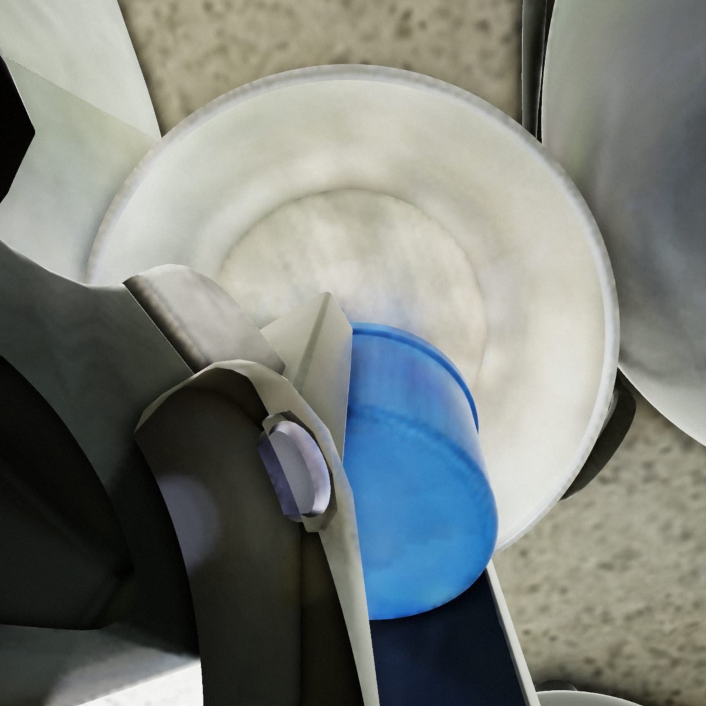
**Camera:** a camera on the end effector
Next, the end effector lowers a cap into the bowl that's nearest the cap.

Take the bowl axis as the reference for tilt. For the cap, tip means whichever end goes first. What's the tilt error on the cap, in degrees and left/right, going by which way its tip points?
4° right

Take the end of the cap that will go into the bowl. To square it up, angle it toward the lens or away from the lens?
Away from the lens

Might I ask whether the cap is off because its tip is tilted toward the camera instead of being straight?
Yes

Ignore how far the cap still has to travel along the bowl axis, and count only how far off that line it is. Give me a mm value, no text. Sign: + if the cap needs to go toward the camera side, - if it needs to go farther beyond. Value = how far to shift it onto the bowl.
9.5

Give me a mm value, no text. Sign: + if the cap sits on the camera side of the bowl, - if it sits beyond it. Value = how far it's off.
-9.5

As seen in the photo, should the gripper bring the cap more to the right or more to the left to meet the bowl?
It should bring it more to the left.

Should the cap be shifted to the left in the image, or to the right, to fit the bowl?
It should be shifted to the left.

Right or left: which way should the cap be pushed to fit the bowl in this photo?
It should be pushed to the left.
